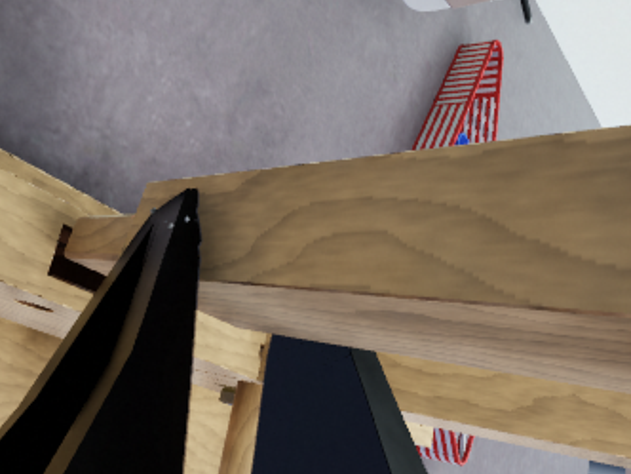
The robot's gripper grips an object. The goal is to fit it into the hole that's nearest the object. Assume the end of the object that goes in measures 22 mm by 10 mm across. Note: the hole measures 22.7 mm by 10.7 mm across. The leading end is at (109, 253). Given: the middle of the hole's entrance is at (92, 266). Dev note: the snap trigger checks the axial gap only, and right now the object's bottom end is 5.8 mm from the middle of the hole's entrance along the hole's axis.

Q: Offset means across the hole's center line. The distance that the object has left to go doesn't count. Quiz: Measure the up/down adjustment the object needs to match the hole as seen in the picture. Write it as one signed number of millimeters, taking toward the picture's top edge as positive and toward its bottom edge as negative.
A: -3.0 mm
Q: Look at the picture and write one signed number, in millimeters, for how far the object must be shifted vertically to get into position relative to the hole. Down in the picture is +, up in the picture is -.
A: +3.0 mm
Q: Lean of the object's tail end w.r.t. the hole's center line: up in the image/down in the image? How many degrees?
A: 0°
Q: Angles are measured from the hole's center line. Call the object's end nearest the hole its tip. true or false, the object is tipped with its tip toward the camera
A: false
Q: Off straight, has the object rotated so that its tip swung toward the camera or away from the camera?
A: Away from the camera
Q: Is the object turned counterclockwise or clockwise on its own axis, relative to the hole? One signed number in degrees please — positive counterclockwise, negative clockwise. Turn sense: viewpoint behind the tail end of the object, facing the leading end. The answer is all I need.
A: -2
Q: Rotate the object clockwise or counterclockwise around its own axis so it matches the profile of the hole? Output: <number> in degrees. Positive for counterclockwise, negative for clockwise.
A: 2
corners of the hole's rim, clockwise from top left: (64, 225), (132, 259), (119, 303), (49, 273)
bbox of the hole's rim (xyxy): [49, 225, 132, 303]
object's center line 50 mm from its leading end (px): (236, 258)
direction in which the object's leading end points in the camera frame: [-0.55, 0.09, 0.83]
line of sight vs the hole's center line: 42°
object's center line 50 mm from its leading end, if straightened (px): (290, 263)
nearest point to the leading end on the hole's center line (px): (109, 267)
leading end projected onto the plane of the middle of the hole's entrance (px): (92, 252)
